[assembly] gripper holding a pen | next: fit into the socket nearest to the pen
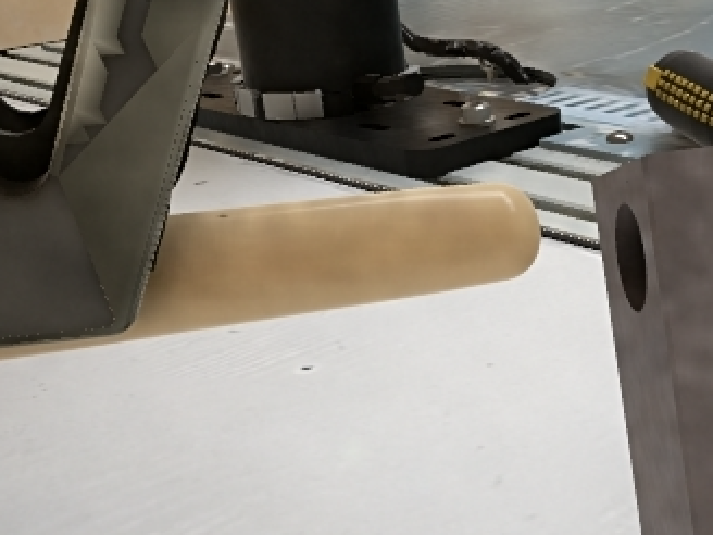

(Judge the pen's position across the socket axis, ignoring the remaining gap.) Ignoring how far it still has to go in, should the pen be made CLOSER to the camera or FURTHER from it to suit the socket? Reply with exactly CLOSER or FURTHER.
FURTHER
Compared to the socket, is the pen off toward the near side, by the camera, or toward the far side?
Toward the near side, 7.4 mm.
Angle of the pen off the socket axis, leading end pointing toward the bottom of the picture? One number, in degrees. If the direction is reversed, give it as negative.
0.1
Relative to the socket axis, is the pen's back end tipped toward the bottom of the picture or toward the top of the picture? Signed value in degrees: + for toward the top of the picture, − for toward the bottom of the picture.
0.1
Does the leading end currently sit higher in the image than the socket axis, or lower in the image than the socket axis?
higher
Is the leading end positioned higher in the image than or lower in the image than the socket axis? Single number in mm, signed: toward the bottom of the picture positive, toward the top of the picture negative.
-4.7
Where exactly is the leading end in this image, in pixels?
(537, 227)
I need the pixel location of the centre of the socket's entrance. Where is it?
(630, 257)
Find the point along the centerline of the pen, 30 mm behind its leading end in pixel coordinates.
(244, 265)
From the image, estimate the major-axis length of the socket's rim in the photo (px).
110 px
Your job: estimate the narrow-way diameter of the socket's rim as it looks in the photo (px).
28 px
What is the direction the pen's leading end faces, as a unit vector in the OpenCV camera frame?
[0.96, -0.15, 0.24]
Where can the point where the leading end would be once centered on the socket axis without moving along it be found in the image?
(531, 271)
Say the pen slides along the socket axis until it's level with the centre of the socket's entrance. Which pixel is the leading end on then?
(642, 213)
